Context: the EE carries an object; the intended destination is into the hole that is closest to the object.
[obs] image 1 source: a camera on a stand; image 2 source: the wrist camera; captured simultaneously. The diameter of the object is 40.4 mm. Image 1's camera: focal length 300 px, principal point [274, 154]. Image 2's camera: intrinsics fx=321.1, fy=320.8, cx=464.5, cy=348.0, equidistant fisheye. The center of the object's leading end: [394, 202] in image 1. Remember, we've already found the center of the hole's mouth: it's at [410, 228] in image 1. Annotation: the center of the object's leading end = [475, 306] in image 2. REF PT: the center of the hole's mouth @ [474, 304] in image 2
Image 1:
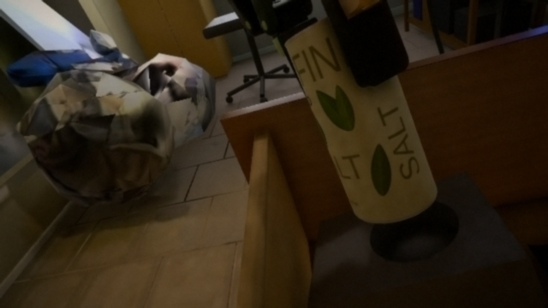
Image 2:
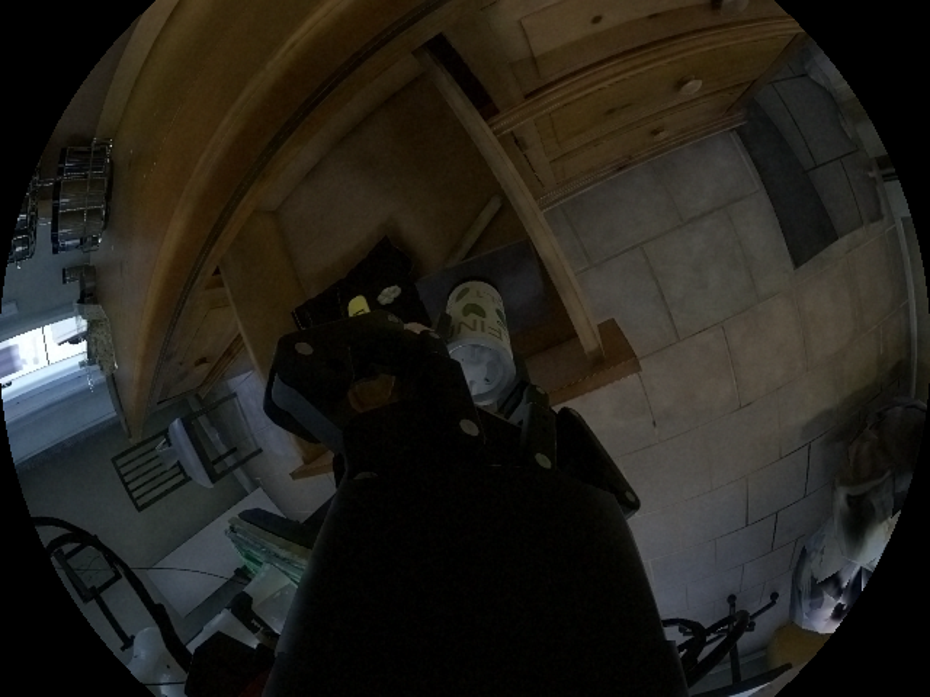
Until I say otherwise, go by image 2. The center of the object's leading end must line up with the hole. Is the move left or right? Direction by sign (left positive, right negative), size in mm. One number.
-0.4

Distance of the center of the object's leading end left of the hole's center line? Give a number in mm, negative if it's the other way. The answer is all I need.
+0.4

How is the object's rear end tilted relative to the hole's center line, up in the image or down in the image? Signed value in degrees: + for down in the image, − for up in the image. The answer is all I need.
+8

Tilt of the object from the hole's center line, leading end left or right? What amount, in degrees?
right, 3°

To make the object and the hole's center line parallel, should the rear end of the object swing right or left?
right

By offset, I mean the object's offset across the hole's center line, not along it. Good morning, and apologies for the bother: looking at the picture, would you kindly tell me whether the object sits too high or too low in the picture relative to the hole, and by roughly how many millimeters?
Too high, by 2.9 mm

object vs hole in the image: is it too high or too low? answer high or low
high
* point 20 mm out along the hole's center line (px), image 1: [395, 199]
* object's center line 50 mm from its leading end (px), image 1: [359, 110]
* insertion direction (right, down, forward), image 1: [0.52, 0.81, 0.26]
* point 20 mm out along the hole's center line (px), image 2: [475, 310]
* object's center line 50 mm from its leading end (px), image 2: [474, 336]
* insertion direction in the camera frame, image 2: [-0.01, -0.35, 0.94]
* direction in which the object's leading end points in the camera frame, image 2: [0.03, -0.48, 0.88]
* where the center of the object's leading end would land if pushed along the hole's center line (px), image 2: [474, 300]
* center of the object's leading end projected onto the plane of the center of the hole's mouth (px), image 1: [410, 232]
